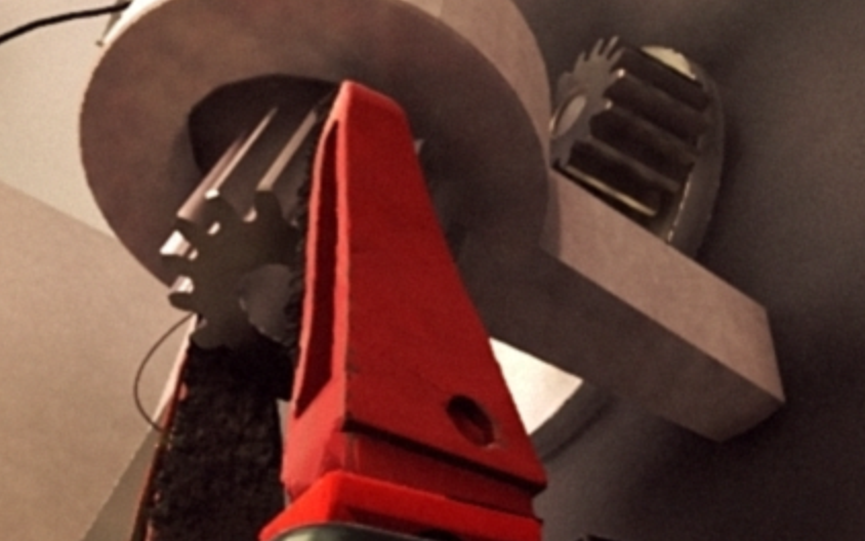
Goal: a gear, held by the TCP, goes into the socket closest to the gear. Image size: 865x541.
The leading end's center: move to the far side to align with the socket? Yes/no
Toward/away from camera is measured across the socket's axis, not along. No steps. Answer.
yes

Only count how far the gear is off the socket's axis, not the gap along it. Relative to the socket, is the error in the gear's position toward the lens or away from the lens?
Toward the lens

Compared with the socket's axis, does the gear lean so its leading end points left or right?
right

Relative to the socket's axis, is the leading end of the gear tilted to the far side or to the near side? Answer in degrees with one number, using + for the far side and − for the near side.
2

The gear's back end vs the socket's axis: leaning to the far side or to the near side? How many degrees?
2 deg to the near side

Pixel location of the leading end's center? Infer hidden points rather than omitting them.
(342, 210)

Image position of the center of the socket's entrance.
(299, 191)

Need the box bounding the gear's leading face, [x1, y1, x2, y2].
[228, 100, 469, 308]

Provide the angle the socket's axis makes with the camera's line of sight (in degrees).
42

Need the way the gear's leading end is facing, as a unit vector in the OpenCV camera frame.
[0.38, -0.56, 0.74]

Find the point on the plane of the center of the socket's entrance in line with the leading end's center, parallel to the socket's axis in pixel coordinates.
(346, 195)

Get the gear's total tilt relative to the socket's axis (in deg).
9
